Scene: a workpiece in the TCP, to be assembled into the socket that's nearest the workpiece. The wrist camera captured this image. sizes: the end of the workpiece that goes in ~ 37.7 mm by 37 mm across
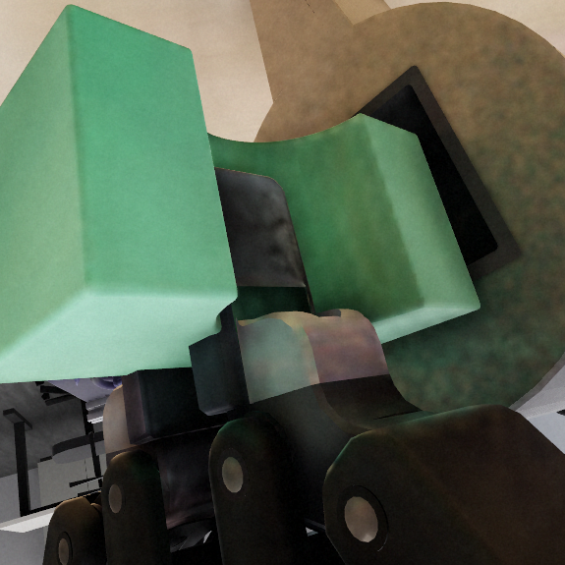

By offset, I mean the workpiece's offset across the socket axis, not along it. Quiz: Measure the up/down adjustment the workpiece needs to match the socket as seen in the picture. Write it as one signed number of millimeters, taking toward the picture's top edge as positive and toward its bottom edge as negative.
+8.4 mm
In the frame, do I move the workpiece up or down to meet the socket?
up
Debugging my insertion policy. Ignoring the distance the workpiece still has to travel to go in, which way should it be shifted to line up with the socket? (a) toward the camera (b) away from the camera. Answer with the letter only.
b
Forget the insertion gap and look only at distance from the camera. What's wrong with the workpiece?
Too close to the camera.
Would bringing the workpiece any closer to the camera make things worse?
Yes
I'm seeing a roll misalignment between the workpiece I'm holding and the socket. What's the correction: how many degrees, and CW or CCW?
6° CCW
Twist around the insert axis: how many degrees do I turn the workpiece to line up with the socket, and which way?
6°, counterclockwise
